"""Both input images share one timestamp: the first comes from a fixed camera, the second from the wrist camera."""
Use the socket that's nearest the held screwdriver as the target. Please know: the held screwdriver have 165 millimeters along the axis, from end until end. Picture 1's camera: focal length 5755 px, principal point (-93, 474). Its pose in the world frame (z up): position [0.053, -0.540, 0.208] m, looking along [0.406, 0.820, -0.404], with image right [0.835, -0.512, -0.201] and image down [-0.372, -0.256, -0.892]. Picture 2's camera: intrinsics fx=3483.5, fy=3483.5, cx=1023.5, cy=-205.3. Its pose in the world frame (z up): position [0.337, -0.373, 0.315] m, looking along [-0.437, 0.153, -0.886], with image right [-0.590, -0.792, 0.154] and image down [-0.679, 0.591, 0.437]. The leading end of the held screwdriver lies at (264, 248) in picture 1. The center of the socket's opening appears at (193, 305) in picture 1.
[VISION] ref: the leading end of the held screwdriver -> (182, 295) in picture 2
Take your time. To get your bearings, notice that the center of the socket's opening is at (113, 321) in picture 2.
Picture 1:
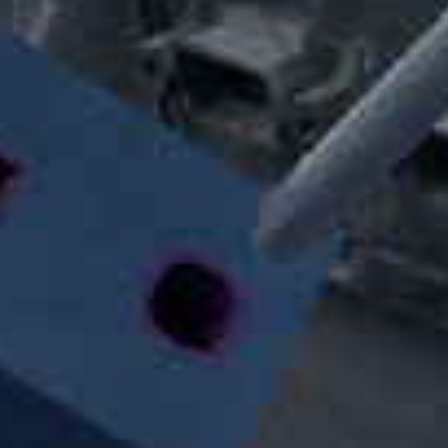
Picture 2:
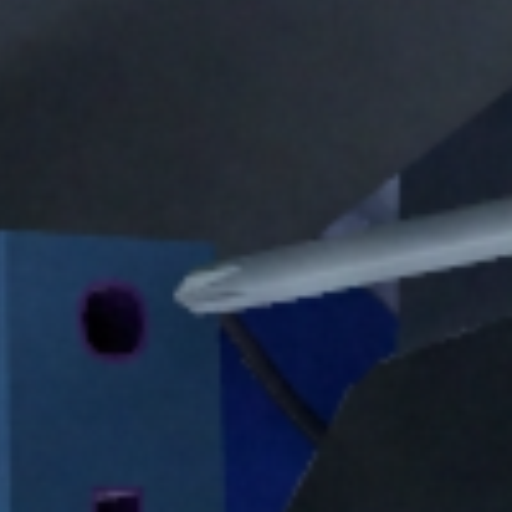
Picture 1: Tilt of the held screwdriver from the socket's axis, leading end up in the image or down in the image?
down
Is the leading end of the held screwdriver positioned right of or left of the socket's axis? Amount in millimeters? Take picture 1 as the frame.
right, 1 mm
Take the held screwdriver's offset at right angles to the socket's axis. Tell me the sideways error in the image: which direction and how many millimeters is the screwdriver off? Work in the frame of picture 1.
Right, 1 mm
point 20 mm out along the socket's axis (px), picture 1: (310, 206)
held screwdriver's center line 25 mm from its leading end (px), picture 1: (410, 100)
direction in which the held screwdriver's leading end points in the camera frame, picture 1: [-0.29, 0.32, 0.90]
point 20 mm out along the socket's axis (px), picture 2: (258, 281)
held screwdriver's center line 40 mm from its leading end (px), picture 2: (494, 229)
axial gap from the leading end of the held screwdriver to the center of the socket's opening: 11 mm
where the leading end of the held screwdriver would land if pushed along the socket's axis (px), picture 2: (106, 316)
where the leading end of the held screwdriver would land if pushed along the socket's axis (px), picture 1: (202, 300)
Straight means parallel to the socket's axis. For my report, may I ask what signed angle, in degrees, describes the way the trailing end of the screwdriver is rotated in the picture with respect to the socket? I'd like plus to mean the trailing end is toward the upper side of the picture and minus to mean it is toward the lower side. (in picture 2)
-2°
